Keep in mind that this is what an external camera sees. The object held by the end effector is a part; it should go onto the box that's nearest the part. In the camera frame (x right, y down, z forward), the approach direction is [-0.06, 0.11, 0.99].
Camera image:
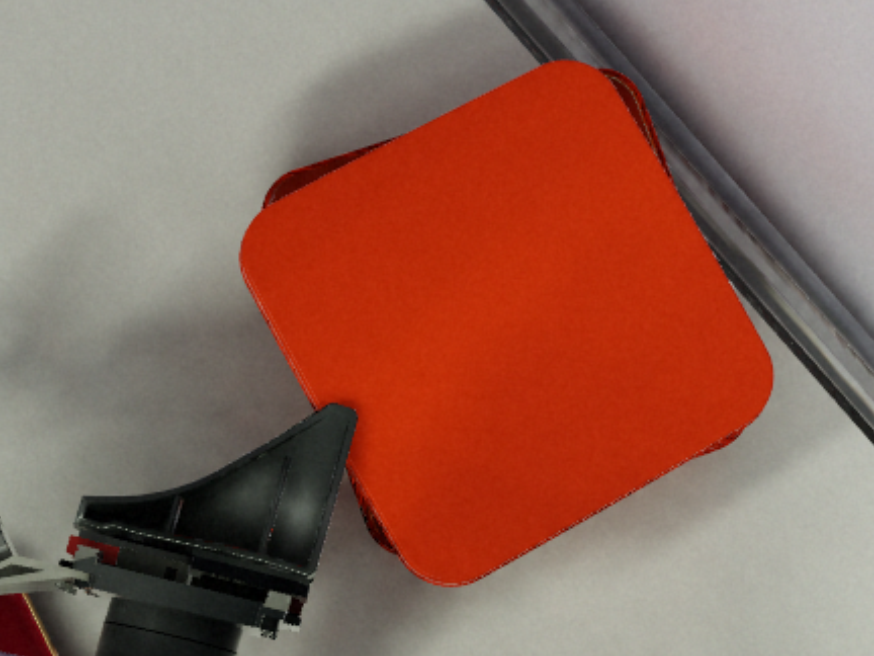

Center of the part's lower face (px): (509,318)
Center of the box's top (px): (506,307)
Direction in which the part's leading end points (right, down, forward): [-0.16, 0.20, 0.97]
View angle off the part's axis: 12.2°
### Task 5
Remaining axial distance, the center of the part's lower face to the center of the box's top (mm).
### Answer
Can't tell exactly from nearly end-on: probably 0 to 63 mm. A look from the side would settle it.
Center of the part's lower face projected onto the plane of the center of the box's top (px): (508,323)
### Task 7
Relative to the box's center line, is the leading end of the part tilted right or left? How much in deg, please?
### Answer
5.6° left
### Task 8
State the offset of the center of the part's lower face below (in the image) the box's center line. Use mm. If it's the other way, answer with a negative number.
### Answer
7.6
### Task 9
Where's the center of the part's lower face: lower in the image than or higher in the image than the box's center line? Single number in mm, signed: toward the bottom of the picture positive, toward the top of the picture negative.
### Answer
7.6
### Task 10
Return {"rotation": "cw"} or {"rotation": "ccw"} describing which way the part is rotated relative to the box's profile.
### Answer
{"rotation": "ccw"}
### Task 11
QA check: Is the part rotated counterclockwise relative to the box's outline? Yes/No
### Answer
Yes
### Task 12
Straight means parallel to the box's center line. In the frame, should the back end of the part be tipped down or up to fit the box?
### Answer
down
